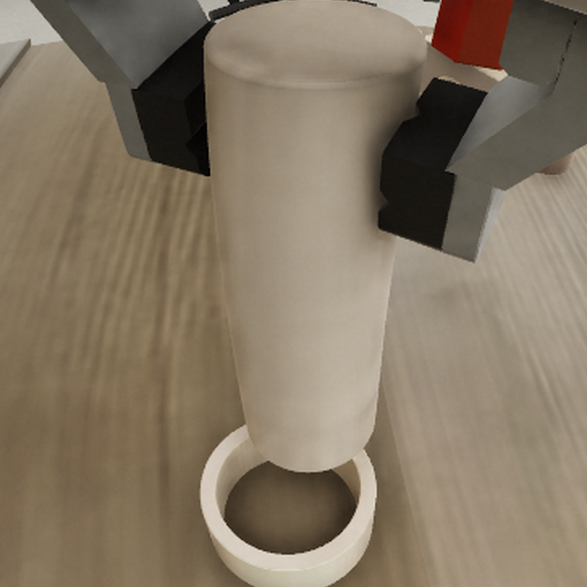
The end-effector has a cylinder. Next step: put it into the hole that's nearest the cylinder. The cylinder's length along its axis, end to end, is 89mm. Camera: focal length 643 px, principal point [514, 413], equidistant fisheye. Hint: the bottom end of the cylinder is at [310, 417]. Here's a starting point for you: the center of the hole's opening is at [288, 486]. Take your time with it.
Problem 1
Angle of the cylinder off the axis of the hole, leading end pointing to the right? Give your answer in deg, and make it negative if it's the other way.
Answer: 1
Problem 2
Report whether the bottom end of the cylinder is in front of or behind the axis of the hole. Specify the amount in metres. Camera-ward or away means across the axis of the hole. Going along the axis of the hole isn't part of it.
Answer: 0.0138 m behind
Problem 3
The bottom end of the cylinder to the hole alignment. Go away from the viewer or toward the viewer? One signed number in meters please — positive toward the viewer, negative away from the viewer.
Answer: 0.0138
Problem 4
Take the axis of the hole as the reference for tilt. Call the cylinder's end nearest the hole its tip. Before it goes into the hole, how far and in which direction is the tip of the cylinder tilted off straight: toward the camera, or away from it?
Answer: 2° away from the camera
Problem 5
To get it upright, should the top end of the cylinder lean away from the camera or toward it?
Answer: away
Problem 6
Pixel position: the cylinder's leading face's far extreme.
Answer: [308, 365]
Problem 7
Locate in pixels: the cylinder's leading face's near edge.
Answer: [313, 474]
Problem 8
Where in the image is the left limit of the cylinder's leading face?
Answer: [246, 420]
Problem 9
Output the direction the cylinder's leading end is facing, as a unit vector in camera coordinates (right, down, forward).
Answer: [-0.24, 0.56, 0.79]
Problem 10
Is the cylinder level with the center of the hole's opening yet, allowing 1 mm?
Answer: no
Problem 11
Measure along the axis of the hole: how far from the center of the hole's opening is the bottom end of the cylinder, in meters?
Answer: 0.0070 m
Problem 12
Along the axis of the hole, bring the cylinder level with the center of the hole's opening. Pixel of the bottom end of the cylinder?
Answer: [310, 434]
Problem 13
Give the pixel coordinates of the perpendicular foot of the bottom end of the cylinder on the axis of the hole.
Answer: [286, 470]
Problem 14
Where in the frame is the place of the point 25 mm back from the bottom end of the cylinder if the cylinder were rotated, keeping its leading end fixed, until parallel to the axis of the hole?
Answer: [310, 343]
